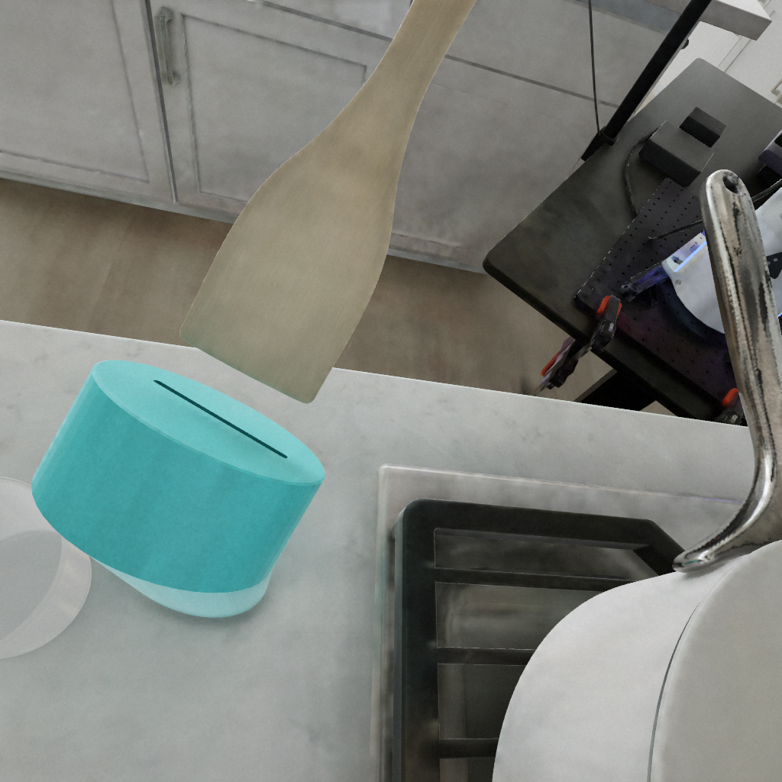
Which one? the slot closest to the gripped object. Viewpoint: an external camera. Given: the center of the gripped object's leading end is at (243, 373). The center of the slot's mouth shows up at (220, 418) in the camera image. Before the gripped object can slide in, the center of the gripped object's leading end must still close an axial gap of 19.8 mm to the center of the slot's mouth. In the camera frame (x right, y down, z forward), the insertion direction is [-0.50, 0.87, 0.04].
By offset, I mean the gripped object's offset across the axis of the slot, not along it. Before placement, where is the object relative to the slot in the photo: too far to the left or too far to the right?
It's too far to the left.
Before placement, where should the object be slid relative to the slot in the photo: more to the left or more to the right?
It should be slid more to the right.
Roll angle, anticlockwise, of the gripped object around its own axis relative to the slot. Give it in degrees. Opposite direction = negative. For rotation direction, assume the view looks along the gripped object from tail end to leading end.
+10
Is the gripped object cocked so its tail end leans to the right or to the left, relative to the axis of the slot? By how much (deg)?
left, 1°
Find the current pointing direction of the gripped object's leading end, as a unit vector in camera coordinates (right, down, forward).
[-0.49, 0.87, 0.04]
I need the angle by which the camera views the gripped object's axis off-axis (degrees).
81°
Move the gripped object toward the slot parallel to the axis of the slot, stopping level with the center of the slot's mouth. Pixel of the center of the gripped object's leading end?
(220, 415)
